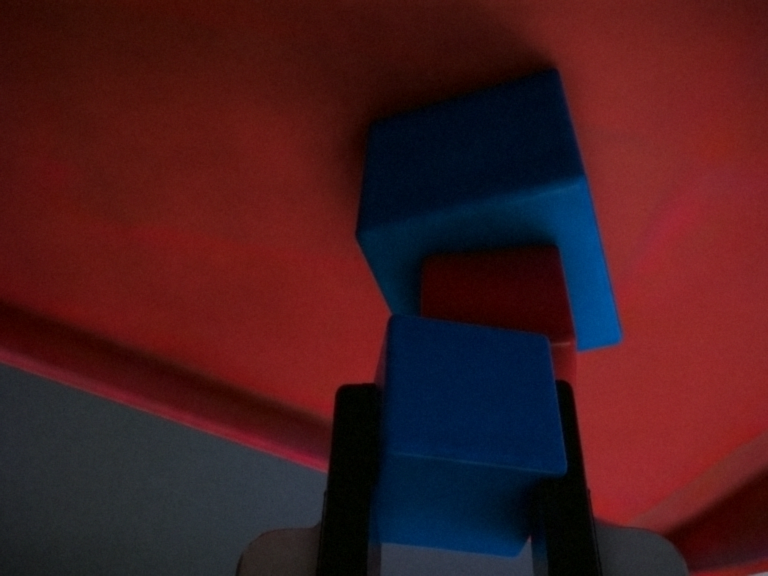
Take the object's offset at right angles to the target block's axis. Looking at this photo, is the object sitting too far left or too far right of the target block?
It's sitting too far left.
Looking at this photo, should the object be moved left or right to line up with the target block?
It should be moved right.
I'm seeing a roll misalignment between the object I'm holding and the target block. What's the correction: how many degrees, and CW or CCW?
18° CCW
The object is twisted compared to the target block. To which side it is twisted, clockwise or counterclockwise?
Clockwise
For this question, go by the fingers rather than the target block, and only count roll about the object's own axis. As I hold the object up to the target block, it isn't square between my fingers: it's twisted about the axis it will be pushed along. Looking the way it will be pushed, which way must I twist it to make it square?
Counterclockwise
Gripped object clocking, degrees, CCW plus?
-13°
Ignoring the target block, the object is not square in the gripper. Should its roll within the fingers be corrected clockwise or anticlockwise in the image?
Anticlockwise
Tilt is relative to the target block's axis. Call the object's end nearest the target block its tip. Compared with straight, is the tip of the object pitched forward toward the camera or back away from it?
The tip is pitched forward toward the camera.
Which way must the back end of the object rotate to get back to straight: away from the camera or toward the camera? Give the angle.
Toward the camera, 3°
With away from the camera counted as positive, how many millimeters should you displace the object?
9.1 mm
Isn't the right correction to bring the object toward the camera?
No
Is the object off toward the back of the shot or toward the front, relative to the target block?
Toward the front
